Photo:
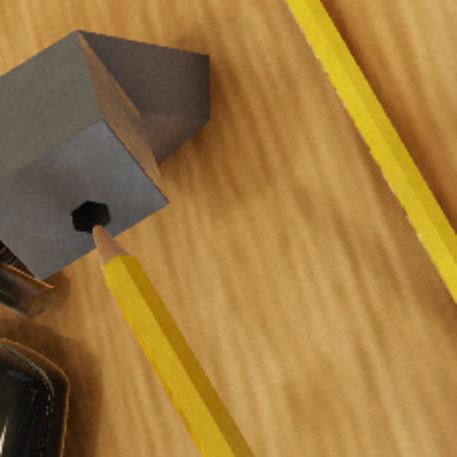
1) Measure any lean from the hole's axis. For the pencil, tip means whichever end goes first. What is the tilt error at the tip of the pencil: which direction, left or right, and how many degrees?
Left, 11°
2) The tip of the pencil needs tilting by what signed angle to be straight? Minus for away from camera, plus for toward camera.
-4°
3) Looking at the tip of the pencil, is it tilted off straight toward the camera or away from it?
Toward
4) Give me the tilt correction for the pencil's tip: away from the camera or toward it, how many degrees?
Away from the camera, 4°
